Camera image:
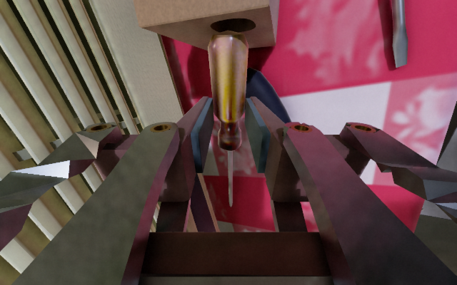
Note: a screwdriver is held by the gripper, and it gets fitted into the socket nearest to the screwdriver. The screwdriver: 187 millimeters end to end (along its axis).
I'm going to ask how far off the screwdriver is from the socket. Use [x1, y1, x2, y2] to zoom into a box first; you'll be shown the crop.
[120, 0, 300, 180]
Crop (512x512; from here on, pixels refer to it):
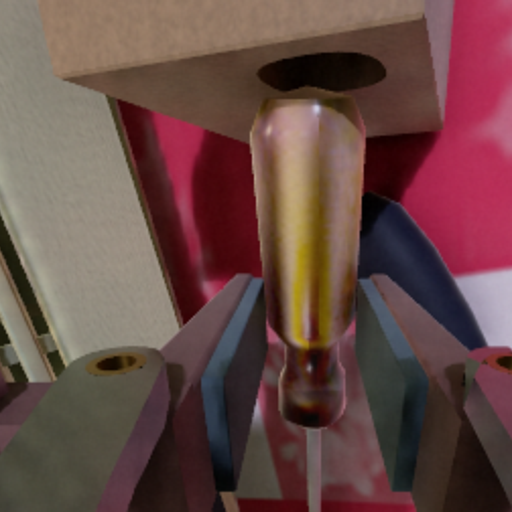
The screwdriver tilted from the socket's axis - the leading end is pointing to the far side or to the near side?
Near side
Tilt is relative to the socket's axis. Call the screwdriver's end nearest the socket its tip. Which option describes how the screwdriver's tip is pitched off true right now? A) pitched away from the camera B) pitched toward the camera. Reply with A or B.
B
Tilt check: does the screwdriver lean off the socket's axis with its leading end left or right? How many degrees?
Right, 0.8°
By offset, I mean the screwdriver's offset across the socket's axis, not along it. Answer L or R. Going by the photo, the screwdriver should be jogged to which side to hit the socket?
R
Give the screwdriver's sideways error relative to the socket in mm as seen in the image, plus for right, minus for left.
-2.9 mm
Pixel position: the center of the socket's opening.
(322, 76)
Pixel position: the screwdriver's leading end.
(307, 86)
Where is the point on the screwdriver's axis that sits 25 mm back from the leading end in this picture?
(310, 221)
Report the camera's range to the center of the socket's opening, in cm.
10.1 cm
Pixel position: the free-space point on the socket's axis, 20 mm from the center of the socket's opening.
(324, 193)
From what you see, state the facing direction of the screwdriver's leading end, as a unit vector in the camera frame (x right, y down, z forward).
[-0.02, -0.79, -0.61]
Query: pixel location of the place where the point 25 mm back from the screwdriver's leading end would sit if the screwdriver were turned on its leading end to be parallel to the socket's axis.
(311, 224)
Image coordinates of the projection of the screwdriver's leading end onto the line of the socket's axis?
(322, 83)
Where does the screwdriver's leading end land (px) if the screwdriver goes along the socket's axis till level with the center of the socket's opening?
(307, 79)
